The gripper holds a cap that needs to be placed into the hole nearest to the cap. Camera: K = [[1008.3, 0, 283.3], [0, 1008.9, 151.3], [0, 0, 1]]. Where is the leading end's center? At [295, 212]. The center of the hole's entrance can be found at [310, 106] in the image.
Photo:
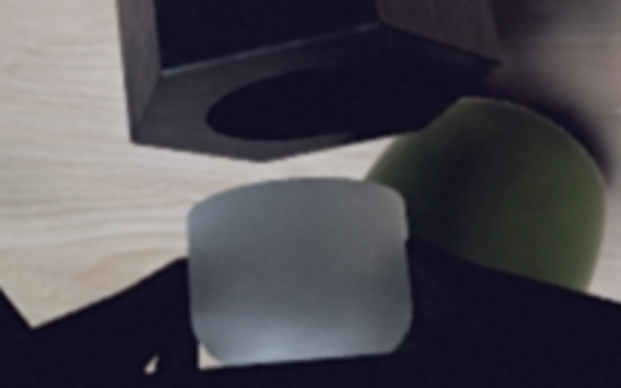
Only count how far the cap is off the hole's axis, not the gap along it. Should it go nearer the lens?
No
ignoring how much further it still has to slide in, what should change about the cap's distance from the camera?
make it farther
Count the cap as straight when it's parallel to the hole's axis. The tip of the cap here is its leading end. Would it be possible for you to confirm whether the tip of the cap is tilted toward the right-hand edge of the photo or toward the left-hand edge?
It is tilted toward the right-hand edge.
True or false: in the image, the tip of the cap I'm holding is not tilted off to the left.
True
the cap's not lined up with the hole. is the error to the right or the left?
to the left
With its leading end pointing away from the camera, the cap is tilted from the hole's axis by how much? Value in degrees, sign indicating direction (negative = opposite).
5
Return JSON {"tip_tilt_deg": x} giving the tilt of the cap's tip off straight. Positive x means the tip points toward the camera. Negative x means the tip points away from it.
{"tip_tilt_deg": -5}
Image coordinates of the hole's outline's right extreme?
[414, 90]
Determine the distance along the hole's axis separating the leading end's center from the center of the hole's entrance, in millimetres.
24 mm
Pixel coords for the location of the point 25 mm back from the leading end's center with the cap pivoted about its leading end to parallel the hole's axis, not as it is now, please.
[313, 337]
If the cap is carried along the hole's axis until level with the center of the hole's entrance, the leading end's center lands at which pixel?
[278, 99]
